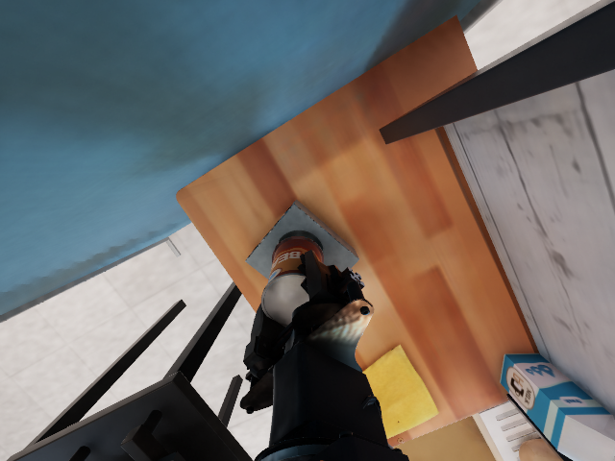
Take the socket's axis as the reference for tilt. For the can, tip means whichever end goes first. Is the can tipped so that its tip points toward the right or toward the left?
Its tip points toward the left.
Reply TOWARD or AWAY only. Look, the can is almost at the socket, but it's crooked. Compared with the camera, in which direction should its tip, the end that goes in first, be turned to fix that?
AWAY
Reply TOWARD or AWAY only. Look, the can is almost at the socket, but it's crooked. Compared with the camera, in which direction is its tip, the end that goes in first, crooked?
TOWARD
